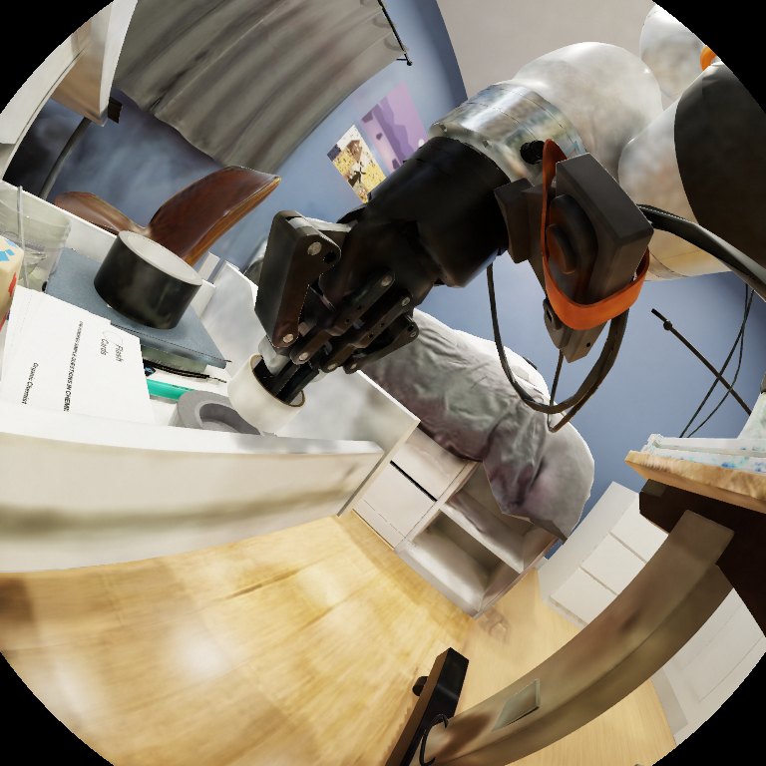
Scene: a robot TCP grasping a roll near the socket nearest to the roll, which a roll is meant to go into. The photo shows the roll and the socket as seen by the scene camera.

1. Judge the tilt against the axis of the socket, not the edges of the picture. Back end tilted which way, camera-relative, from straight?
Toward the camera.
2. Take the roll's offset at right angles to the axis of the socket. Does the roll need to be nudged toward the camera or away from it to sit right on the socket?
Away from it
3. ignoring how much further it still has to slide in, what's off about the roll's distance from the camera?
it's too close
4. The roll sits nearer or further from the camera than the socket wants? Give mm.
Nearer, 7.4 mm.
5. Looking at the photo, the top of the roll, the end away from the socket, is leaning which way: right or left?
right
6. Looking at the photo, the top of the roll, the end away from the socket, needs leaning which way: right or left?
left
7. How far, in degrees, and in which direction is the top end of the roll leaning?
9° to the right
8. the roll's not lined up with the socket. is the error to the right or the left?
to the right
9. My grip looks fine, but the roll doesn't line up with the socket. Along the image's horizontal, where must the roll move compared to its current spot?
To the left of it.
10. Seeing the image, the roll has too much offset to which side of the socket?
The right
